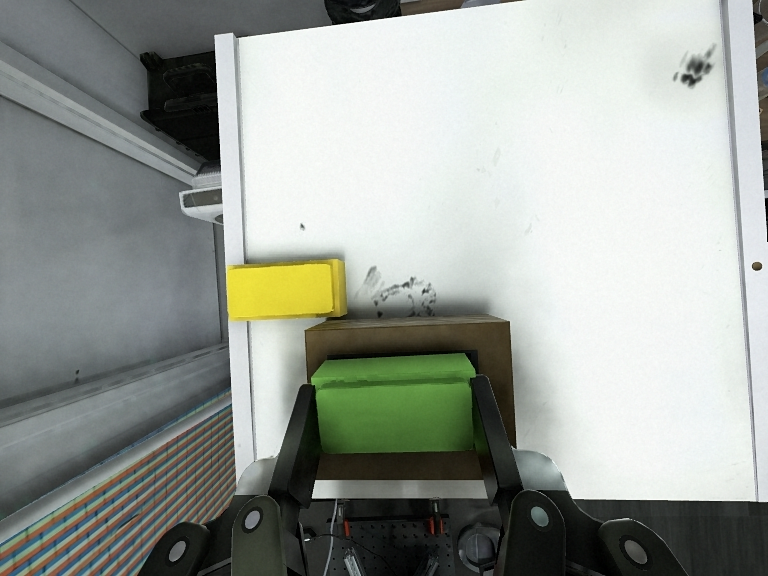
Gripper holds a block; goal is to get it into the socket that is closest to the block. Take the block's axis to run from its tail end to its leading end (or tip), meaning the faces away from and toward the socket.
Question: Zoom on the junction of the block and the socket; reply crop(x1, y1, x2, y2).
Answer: crop(300, 260, 560, 520)
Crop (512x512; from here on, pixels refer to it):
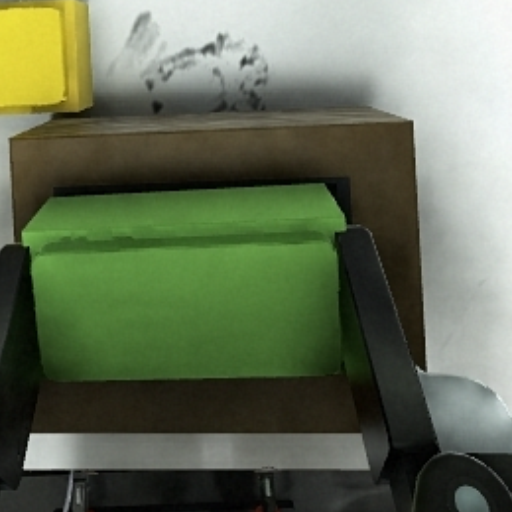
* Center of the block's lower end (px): [189, 256]
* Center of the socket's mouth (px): [202, 256]
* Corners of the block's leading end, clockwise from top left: [49, 197], [324, 182], [332, 316], [63, 324]
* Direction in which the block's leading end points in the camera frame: [0.08, -0.09, 0.99]
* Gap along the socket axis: 2.4 mm
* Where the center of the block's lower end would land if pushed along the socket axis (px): [189, 252]
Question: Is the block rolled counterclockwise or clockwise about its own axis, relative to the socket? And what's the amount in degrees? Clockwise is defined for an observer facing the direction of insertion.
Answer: Counterclockwise, 1.3°
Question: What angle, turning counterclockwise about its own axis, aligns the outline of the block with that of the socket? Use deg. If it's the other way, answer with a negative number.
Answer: -1.3
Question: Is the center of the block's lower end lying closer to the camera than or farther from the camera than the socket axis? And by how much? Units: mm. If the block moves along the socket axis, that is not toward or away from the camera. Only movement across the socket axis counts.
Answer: Closer, 0.6 mm
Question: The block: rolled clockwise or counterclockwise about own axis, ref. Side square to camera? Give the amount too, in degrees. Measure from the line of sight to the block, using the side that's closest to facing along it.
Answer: Counterclockwise, 9.4°
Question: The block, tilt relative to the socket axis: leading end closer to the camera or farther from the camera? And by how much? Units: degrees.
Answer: Closer, 5.3°
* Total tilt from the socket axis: 5.3°
